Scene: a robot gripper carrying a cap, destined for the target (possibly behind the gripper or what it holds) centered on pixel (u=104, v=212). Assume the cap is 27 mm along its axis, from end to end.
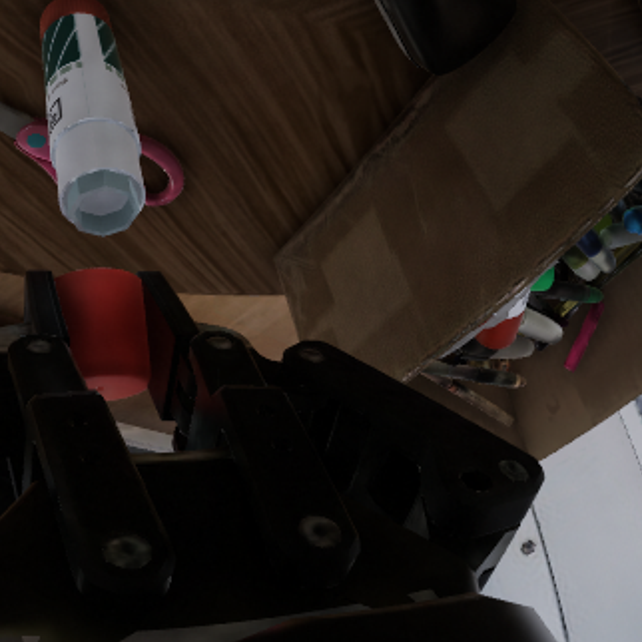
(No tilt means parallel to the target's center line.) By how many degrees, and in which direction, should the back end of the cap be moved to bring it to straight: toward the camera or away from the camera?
13°, toward the camera
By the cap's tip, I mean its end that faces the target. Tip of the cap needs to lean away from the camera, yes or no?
Yes
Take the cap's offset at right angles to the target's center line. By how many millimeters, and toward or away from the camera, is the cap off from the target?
9.9 mm away from the camera.
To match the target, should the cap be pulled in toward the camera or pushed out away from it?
Pulled in
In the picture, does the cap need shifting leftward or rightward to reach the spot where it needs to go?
It needs shifting rightward.
